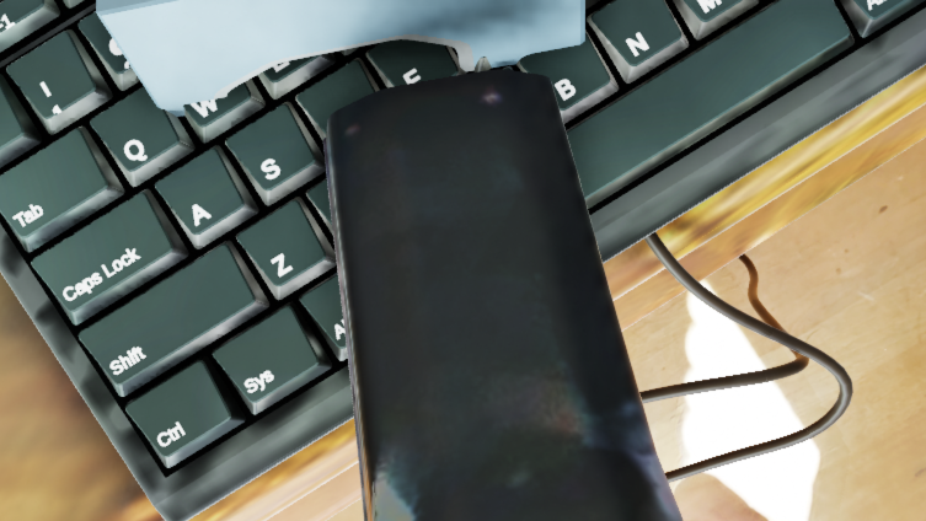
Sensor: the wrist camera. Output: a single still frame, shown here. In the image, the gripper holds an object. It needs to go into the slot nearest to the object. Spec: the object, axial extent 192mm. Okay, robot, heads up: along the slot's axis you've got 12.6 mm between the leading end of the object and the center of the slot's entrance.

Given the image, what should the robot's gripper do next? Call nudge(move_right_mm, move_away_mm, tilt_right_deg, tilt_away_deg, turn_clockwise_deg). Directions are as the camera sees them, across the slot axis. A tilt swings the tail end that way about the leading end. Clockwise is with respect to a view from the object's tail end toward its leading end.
nudge(-20.4, 6.0, 0, 4, 0)
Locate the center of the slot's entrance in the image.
(336, 80)
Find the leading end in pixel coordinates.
(432, 95)
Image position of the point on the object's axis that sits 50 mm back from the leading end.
(465, 292)
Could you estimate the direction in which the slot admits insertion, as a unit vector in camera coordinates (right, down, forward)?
[-0.15, -0.86, 0.48]
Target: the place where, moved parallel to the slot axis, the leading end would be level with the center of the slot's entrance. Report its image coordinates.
(424, 50)
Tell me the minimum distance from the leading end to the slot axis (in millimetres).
21.3 mm
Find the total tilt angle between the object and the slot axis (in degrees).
3.7°
